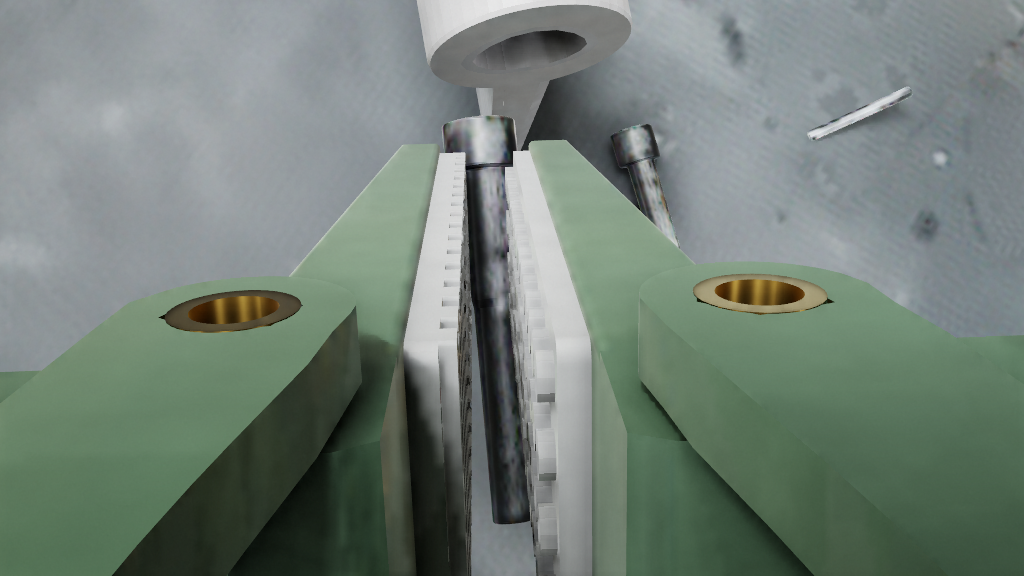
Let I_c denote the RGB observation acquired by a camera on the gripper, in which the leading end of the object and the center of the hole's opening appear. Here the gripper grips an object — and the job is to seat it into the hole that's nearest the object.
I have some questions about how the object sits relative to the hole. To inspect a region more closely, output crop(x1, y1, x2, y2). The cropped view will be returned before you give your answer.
crop(200, 0, 650, 450)
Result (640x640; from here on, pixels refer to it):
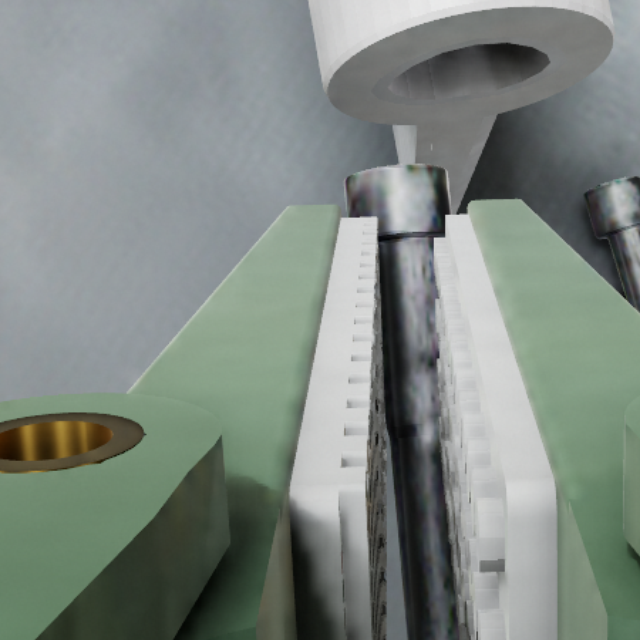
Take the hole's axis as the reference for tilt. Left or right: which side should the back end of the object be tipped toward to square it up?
Right
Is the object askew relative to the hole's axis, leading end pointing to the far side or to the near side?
Near side
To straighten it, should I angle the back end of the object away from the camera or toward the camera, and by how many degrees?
Toward the camera, 4.4 degrees
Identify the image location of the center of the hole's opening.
[470, 71]
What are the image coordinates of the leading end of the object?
[395, 170]
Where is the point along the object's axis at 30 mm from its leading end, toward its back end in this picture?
[427, 509]
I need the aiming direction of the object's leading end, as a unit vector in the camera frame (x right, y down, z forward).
[-0.10, -0.99, 0.06]
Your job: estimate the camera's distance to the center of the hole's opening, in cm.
13.2 cm
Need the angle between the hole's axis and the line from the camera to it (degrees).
69.3°
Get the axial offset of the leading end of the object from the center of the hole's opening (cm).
0.8 cm
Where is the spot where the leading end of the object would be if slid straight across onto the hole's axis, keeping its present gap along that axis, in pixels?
[486, 155]
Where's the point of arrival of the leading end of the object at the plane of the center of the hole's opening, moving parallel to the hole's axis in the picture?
[380, 86]
